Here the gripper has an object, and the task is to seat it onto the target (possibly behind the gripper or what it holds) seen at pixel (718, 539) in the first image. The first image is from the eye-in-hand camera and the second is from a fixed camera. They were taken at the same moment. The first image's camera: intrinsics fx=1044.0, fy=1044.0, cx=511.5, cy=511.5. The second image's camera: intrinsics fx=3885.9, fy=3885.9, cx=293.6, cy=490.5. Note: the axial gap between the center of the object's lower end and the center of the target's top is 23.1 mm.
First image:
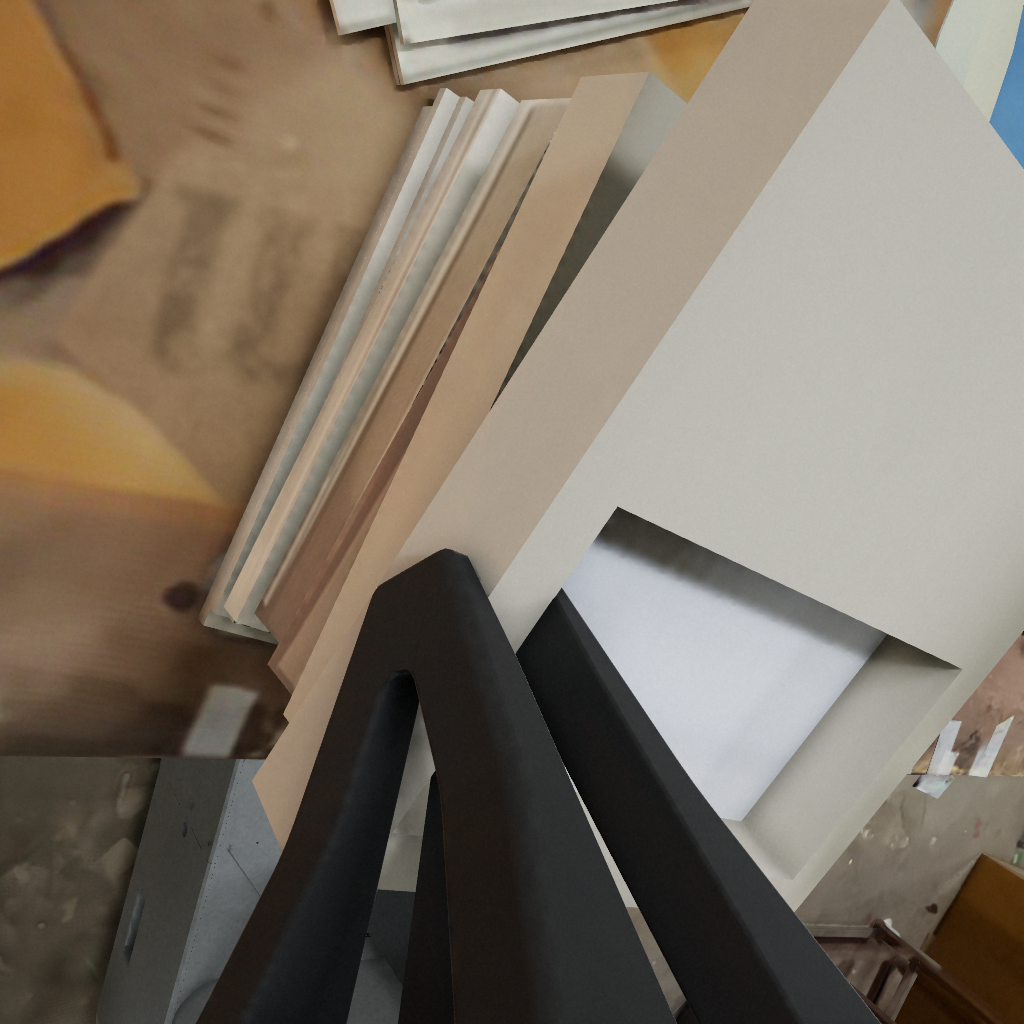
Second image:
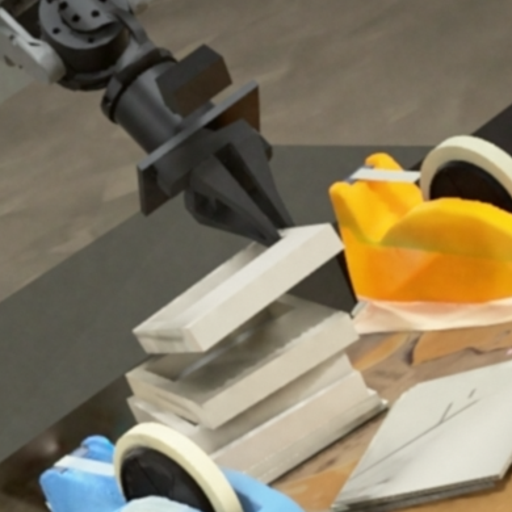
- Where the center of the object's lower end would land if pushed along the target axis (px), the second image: (258, 331)
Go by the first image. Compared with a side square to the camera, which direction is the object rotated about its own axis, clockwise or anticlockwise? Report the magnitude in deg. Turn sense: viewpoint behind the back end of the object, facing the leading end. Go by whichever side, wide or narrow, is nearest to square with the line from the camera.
Anticlockwise, 8 degrees
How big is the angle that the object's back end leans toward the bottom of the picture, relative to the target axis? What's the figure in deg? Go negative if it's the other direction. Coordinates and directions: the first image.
12
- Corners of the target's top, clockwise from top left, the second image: (124, 374), (267, 287), (349, 313), (201, 405)
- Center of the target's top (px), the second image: (235, 344)
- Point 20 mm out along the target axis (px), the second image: (223, 318)
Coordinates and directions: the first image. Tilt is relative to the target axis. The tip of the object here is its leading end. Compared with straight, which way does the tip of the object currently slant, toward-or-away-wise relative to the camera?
Toward the camera
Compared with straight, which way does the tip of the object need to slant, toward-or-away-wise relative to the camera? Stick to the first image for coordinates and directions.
Away from the camera
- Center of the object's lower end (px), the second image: (244, 301)
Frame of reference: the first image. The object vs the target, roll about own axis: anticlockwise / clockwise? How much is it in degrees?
Clockwise, 1 degree
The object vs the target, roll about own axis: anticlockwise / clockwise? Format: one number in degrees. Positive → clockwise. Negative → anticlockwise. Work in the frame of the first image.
1
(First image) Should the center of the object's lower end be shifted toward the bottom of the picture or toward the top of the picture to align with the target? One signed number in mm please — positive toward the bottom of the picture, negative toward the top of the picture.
1.4
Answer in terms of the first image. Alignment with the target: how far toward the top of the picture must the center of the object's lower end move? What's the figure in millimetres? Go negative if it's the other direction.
-1.4
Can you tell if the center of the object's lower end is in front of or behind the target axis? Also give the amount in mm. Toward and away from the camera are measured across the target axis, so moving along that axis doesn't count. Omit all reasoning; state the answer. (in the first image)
In front, 18.3 mm
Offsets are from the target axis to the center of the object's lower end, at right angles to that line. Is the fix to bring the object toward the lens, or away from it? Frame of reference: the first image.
Away from the lens, 18.3 mm.
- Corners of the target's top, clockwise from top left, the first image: (648, 67), (1008, 373), (765, 859), (318, 768)
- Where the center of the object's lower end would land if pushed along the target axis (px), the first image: (657, 502)
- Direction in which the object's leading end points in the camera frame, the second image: [0.54, 0.81, 0.21]
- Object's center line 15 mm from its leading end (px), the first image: (808, 594)
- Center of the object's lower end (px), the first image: (745, 543)
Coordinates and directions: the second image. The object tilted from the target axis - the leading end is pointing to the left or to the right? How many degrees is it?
Right, 9 degrees
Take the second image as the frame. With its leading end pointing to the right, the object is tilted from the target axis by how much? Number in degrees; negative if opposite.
9
